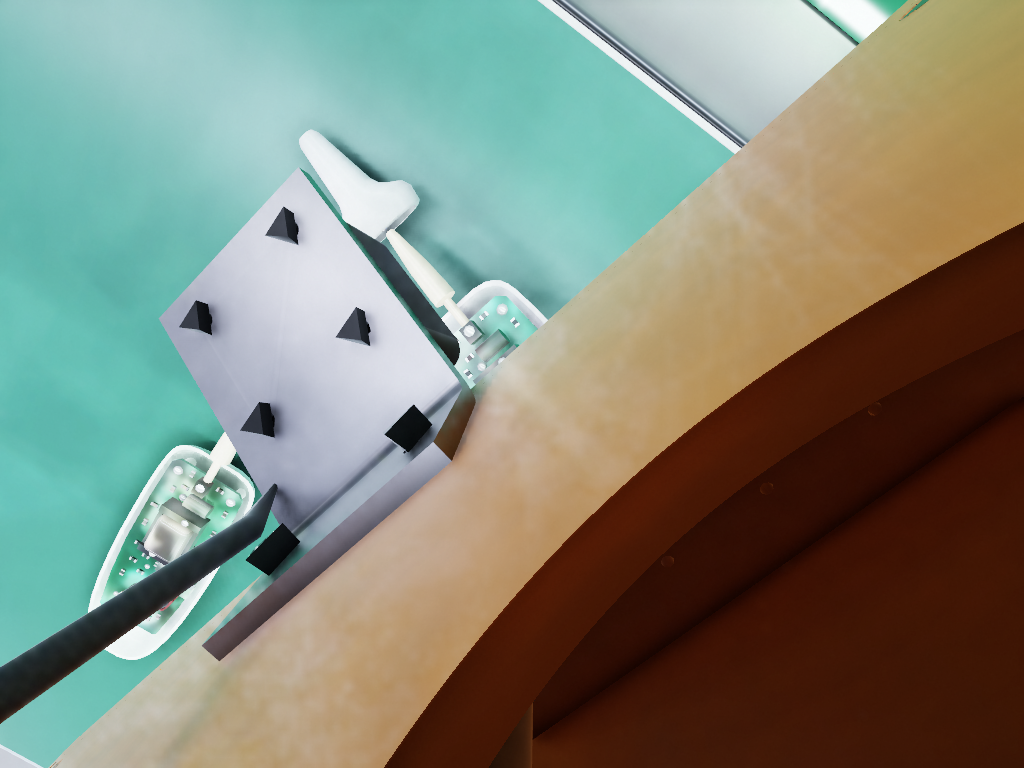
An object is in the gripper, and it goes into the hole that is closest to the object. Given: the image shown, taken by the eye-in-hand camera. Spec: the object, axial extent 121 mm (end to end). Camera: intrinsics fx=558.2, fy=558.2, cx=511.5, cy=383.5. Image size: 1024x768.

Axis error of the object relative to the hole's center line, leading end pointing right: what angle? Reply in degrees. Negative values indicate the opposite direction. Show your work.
Leading end at (389, 232)
30 mm back along its center line: (458, 314)
If it were straight, that would be at (461, 315)
The difference has a component of 2.3 px left
At about 3.58 px/mm, that's 2.3 / 3.58 = 0.6 mm
Its back end leans asin(0.6 / 30) = 1° that way, so its leading end points right
So: 1

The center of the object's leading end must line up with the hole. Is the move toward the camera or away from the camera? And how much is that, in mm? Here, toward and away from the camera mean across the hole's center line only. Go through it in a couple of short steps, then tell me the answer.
Leading end at (389, 232), hole at (388, 230)
Gap along the axis ≈ 2.4 mm
Pushed straight in, it lands at (383, 225)
Its miss has a component of 6.8 px toward the camera
Scale that way ≈ 0.68 px/mm
Offset = 6.8 / 0.68 = 10.0 mm
So: Away, 10.0 mm

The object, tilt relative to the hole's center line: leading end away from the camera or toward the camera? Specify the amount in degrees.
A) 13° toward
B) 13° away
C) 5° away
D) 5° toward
B
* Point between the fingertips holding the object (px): (532, 395)
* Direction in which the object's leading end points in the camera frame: [-0.64, -0.77, 0.07]
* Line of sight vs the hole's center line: 80°
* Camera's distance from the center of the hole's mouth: 17.4 cm
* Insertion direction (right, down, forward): [-0.65, -0.74, -0.16]
